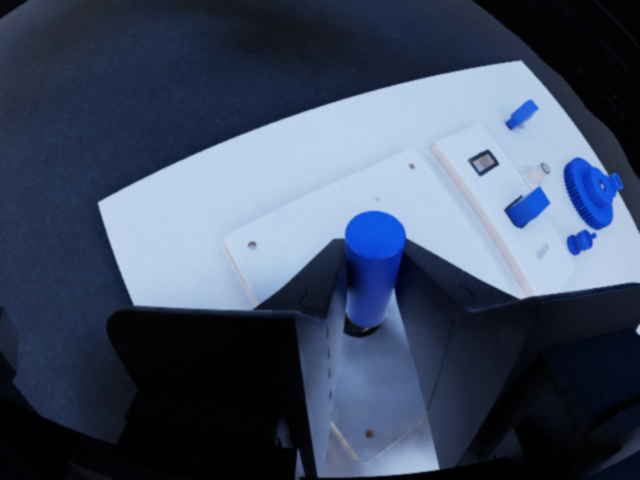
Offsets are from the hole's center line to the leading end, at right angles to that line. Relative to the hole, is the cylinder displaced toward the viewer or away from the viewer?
Away from the viewer

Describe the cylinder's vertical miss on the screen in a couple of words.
Too far down

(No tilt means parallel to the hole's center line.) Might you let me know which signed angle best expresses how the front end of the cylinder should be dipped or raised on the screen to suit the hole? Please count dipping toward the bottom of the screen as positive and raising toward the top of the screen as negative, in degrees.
-21°

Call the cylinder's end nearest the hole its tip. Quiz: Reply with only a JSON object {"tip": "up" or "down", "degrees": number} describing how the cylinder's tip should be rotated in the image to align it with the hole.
{"tip": "up", "degrees": 21}

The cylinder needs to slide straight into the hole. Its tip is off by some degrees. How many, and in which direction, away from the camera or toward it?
8 degrees, away from the camera.

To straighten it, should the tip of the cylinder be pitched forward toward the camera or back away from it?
The tip should be pitched forward toward the camera.
